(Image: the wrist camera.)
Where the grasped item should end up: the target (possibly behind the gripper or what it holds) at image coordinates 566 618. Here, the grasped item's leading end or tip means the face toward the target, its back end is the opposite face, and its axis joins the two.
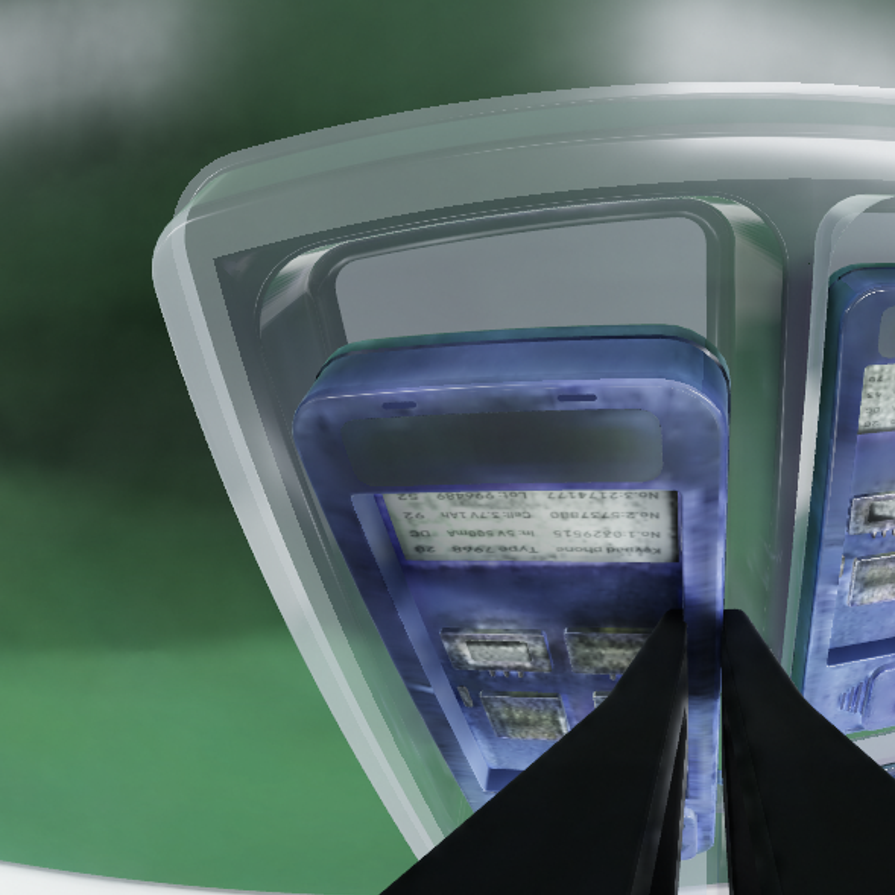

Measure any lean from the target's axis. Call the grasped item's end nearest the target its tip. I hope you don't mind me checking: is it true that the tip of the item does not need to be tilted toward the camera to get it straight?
Yes
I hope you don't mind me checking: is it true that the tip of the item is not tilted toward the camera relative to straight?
No
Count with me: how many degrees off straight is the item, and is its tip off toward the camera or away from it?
6 degrees, toward the camera.
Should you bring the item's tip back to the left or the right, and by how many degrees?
The left, 12°
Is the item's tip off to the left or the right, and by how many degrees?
The right, 12°
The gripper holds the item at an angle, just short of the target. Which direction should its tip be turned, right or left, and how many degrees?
Left, 12 degrees
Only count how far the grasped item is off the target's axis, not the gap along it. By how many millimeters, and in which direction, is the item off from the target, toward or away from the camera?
5 mm toward the camera
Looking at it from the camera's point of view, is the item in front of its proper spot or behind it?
front
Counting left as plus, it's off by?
-1 mm
